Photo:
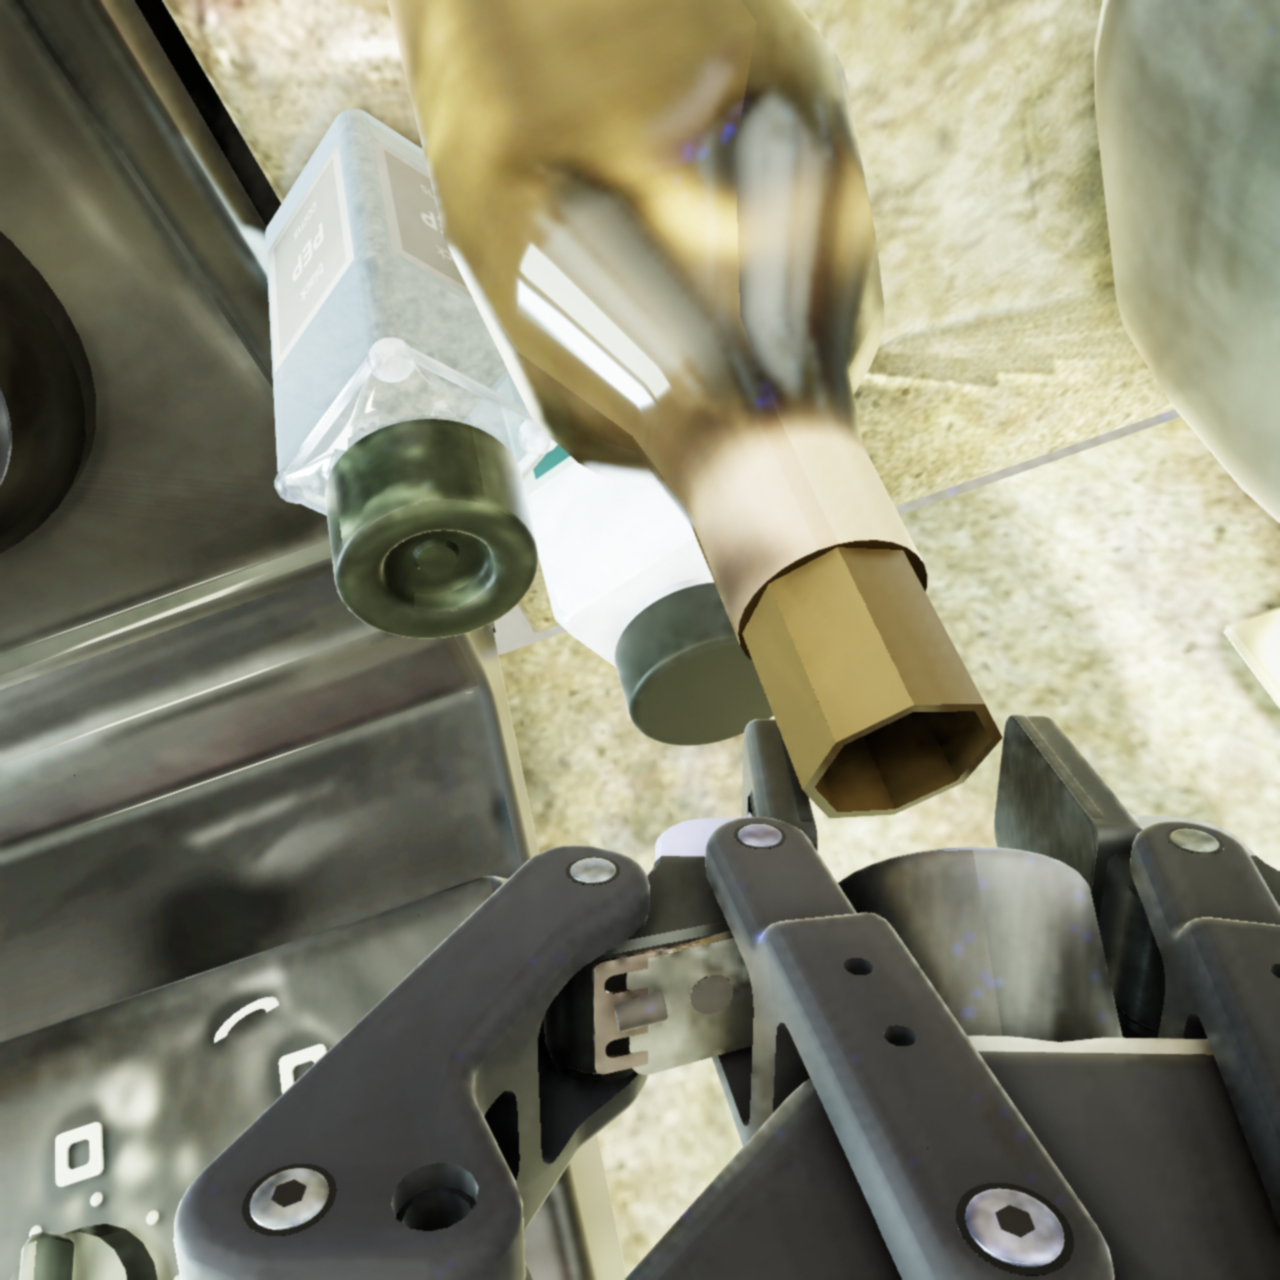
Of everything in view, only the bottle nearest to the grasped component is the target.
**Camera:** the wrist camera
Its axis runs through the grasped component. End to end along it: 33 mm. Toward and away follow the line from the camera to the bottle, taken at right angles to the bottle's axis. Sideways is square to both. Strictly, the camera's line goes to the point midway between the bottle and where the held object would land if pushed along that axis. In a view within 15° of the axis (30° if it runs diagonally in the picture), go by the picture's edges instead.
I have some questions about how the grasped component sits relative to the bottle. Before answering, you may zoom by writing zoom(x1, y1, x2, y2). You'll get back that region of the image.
zoom(630, 530, 1200, 1100)
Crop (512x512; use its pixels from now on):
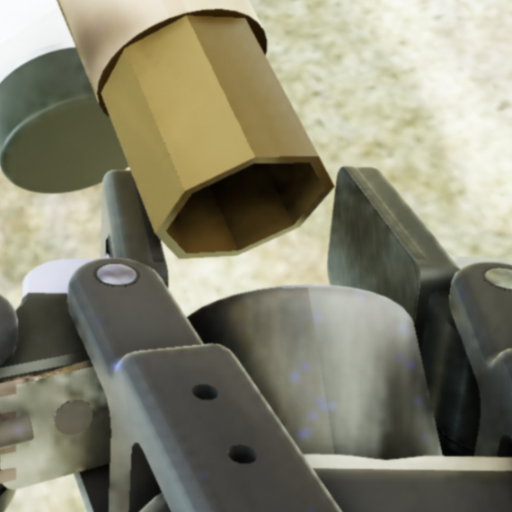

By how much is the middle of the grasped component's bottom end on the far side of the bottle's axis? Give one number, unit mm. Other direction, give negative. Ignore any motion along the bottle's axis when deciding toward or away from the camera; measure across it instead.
+7.1

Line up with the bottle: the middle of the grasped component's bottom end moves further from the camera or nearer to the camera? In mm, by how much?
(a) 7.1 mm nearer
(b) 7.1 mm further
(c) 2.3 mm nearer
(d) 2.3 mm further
a
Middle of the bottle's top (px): (245, 210)
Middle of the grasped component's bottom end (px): (289, 327)

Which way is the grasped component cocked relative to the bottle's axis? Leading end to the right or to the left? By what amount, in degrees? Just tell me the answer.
15° right

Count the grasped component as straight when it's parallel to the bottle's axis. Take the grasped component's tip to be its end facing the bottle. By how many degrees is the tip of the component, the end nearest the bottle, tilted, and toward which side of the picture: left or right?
15° to the right
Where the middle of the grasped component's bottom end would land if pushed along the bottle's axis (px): (247, 234)
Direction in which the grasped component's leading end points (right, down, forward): [0.02, -0.83, 0.56]
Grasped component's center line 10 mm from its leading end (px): (299, 402)
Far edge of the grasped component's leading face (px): (306, 365)
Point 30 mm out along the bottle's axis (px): (342, 419)
